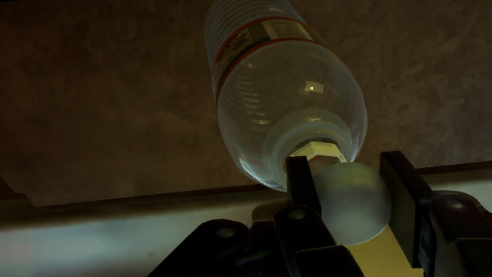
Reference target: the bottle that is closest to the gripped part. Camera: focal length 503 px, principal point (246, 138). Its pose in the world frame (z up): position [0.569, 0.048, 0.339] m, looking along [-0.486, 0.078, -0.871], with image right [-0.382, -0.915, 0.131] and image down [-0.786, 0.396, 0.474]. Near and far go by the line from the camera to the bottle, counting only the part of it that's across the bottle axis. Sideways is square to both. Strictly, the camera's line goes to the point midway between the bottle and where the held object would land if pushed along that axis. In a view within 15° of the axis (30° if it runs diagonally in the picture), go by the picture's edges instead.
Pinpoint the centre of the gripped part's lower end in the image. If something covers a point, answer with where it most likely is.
(344, 195)
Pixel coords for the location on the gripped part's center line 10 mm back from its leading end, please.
(349, 214)
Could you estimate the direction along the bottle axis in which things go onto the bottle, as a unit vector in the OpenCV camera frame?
[-0.13, -0.47, 0.87]
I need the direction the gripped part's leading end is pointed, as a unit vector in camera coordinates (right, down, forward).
[-0.01, -0.52, 0.85]
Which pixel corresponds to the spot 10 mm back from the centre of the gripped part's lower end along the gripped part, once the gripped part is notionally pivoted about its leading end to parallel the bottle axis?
(353, 213)
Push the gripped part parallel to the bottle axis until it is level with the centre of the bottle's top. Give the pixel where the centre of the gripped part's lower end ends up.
(335, 179)
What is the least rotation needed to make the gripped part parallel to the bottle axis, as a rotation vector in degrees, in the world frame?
[7, 0, 0]
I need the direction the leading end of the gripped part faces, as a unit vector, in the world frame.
[0.00, -0.13, -0.99]
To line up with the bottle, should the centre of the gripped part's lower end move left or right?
left
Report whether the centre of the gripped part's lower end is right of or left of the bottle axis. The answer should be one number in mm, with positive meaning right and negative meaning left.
5
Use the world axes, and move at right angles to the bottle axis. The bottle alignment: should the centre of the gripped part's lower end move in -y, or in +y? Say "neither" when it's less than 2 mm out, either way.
+y
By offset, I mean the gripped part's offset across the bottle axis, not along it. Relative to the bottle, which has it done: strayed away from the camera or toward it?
away
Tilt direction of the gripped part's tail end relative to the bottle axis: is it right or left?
left
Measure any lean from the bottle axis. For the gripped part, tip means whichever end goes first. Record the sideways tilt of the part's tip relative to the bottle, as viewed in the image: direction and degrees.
Right, 7°
